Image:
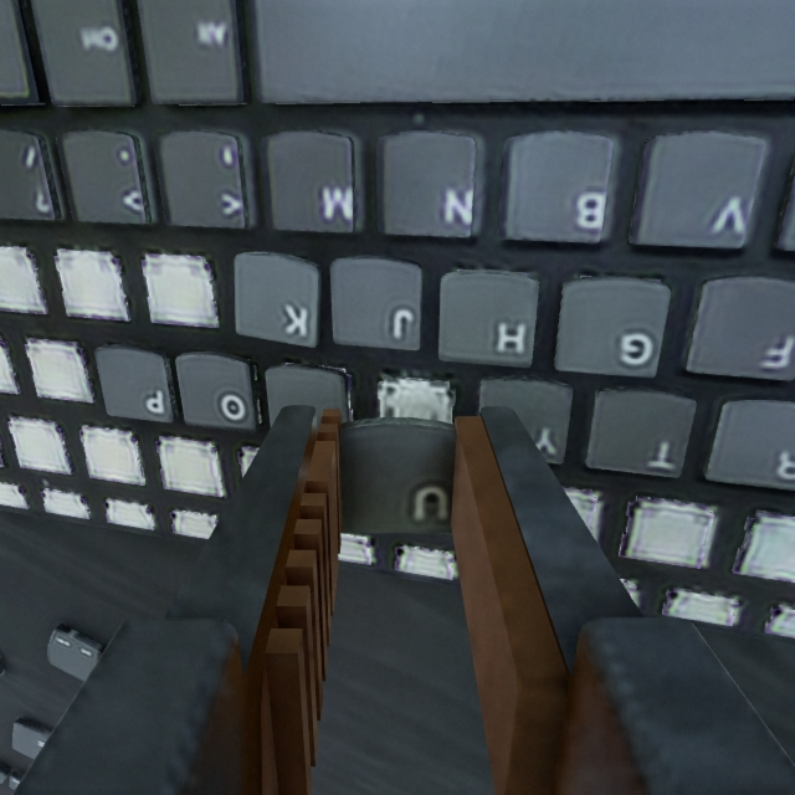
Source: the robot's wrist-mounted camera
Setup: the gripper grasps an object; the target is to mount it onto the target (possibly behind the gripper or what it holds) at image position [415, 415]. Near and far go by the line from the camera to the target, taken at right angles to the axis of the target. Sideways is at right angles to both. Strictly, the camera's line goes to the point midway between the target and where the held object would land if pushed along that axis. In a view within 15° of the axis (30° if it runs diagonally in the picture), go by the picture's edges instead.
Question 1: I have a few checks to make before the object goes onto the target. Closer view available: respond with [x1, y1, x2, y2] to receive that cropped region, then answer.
[220, 210, 630, 620]
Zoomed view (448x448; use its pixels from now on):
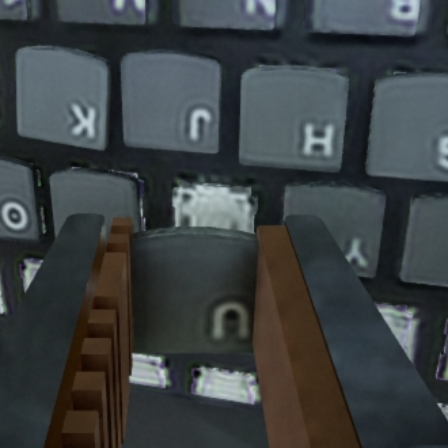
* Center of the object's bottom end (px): (193, 287)
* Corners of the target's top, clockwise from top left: (172, 182), (257, 190), (254, 265), (173, 256)
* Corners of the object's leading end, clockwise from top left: (123, 225), (266, 227), (257, 344), (127, 343)
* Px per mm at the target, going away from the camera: 5.4
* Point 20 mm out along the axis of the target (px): (182, 286)
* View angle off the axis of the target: 28 degrees
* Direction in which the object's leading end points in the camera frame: [-0.02, -0.41, 0.91]

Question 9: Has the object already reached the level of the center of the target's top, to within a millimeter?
No
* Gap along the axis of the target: 33 mm
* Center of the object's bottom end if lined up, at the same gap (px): (154, 341)
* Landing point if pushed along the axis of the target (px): (244, 181)

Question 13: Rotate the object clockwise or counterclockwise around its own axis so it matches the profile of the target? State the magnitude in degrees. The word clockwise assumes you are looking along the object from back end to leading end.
Counterclockwise, 1 degree

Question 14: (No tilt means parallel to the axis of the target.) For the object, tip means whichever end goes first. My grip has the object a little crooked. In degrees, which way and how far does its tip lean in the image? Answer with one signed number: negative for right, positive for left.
14°

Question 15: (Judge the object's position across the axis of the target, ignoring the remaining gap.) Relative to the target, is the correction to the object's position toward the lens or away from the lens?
Away from the lens
